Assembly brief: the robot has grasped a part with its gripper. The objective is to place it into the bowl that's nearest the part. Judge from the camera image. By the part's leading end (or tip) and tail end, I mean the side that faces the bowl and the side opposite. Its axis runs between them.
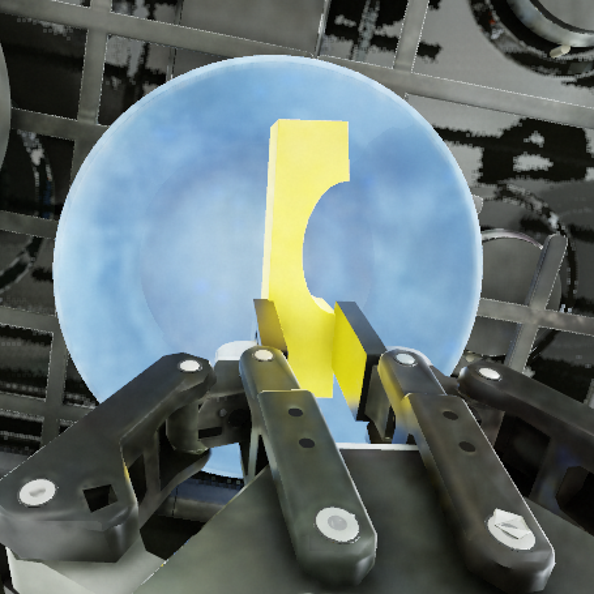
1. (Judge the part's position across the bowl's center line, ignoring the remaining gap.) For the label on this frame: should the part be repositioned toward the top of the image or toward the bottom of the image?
Bottom
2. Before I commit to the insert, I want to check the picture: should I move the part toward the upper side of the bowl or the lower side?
Move it toward the lower side in the picture.
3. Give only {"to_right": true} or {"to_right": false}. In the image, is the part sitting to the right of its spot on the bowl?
{"to_right": true}
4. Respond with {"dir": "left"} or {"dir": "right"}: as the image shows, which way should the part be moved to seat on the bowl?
{"dir": "left"}
